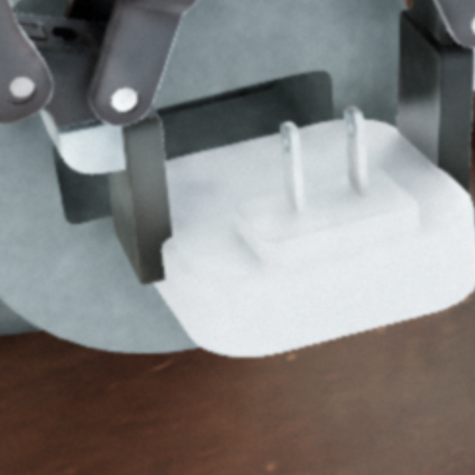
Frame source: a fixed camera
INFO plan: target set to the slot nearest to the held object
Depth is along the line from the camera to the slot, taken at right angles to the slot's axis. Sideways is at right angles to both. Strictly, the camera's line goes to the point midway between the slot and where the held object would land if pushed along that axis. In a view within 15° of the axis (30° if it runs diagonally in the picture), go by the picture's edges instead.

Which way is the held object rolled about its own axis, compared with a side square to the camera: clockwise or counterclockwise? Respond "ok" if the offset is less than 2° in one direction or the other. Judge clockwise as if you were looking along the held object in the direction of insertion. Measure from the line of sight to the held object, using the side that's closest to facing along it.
clockwise
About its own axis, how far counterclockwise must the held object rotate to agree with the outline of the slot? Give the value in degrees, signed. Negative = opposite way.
1
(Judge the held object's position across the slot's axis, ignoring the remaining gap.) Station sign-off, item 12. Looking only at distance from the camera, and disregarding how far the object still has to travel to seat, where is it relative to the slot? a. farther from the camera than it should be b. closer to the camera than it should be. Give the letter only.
a
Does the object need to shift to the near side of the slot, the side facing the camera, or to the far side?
near
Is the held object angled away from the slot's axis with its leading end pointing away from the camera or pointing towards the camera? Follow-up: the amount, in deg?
away, 11°
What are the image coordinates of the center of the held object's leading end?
(256, 181)
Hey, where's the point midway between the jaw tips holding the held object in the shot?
(290, 237)
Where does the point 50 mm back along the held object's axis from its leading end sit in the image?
(338, 266)
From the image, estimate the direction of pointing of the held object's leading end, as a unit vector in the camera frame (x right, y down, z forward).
[-0.32, -0.36, 0.88]
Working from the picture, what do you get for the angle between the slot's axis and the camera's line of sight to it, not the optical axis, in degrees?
35°
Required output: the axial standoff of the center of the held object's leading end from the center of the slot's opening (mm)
3 mm
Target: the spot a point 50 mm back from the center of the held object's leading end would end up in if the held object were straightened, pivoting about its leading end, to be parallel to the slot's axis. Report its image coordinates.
(347, 308)
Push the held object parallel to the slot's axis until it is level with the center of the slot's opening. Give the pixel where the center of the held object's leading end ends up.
(250, 173)
